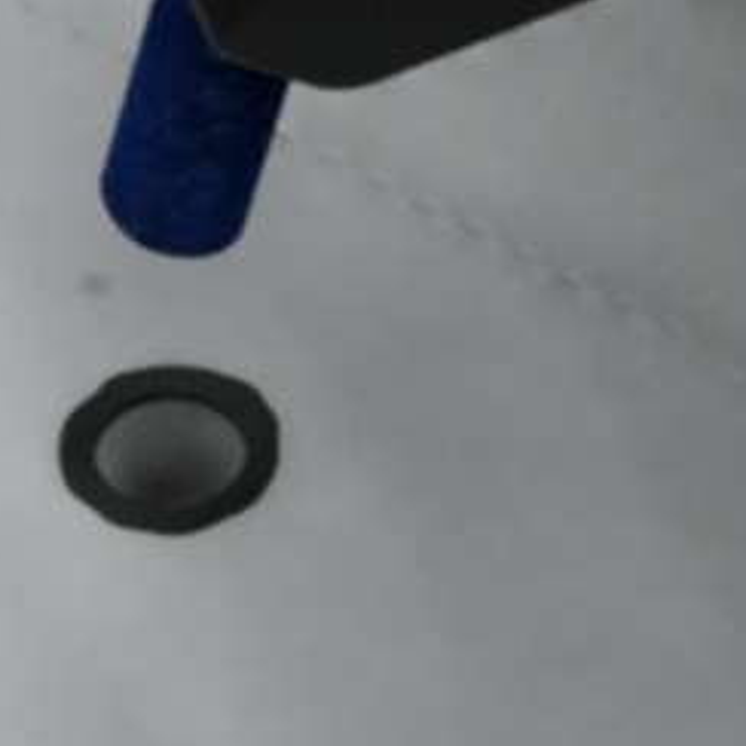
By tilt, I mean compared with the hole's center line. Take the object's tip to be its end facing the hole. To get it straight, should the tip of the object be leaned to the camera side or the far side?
Lean it 2° to the far side.
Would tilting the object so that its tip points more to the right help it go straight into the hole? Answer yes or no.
yes
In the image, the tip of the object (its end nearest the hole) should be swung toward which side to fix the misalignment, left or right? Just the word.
right
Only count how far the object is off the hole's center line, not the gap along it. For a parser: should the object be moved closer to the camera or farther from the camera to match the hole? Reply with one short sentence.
It should be moved farther from the camera.
